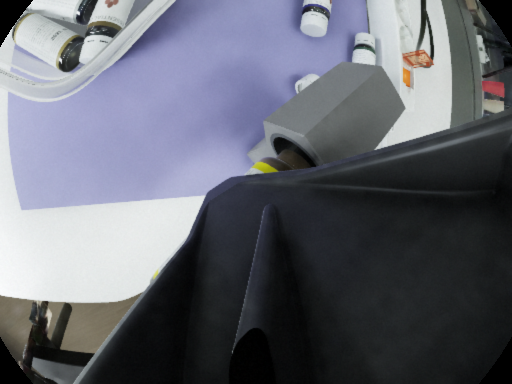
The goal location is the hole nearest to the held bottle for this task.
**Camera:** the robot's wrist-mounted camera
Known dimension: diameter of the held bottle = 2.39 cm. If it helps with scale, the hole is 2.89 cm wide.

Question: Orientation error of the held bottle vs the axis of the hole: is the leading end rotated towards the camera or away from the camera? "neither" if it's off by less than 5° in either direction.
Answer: neither
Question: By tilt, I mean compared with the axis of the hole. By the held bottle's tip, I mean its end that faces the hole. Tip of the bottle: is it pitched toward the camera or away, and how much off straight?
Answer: Away, 4°
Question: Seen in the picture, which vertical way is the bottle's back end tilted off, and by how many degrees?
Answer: Down, 4°
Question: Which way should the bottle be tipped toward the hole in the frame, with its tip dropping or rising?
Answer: dropping
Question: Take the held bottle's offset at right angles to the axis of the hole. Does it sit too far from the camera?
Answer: No.
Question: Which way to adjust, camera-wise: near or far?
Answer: Far.
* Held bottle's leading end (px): (297, 165)
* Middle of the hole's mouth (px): (297, 164)
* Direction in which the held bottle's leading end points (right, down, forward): [0.67, -0.72, 0.17]
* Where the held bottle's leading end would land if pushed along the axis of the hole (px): (301, 161)
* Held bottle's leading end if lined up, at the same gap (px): (293, 168)
